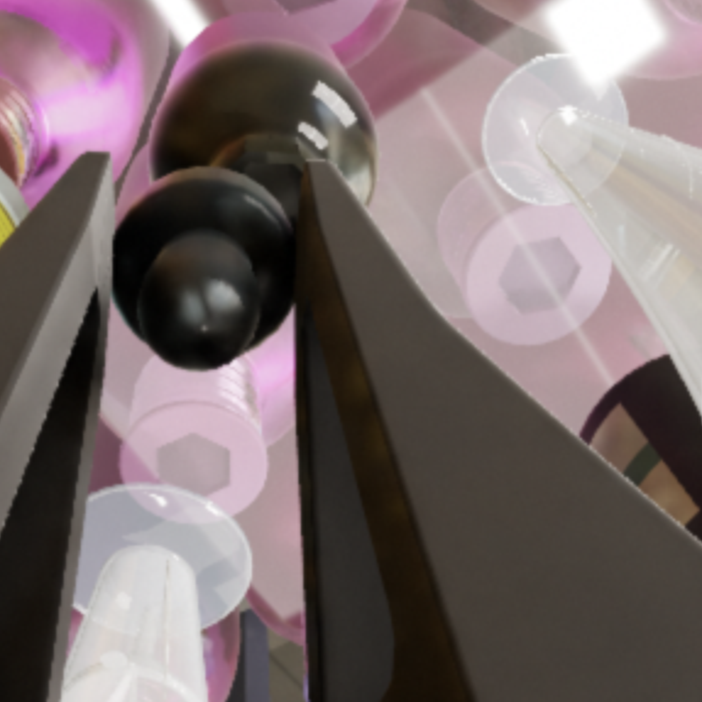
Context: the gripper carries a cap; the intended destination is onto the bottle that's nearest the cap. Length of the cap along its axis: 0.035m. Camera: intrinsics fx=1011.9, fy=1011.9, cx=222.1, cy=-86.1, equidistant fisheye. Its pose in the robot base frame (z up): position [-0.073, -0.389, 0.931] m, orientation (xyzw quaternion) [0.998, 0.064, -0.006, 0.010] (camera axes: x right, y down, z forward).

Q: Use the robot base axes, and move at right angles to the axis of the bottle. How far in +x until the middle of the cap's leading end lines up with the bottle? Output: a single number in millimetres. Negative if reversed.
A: 7.4

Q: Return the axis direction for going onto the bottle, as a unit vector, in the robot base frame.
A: [0.00, 0.00, -1.00]

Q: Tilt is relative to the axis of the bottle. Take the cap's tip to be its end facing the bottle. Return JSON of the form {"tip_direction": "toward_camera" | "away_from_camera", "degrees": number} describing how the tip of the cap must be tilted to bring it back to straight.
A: {"tip_direction": "toward_camera", "degrees": 8.7}

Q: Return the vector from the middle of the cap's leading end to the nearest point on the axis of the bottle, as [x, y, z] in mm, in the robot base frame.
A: [7.4, 4.9, 0.0]

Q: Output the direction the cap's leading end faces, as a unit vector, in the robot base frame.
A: [0.01, -0.15, -0.99]

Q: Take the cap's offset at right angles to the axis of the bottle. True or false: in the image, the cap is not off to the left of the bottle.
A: False

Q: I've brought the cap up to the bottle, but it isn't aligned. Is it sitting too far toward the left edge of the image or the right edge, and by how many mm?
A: The left edge, 8.0 mm

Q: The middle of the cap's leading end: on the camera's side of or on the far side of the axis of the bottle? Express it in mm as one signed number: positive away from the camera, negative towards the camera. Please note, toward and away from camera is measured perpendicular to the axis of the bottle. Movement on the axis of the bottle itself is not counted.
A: 3.9

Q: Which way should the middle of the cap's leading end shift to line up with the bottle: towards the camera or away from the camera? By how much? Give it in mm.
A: 3.9 mm towards

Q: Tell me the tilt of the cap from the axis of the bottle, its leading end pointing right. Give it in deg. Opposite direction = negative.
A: -0.4
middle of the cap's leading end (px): [205, 252]
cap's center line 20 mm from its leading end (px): [201, 289]
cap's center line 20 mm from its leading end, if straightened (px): [200, 316]
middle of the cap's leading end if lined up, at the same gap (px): [270, 222]
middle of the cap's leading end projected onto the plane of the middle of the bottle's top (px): [206, 241]
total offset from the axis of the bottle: 8.9 mm
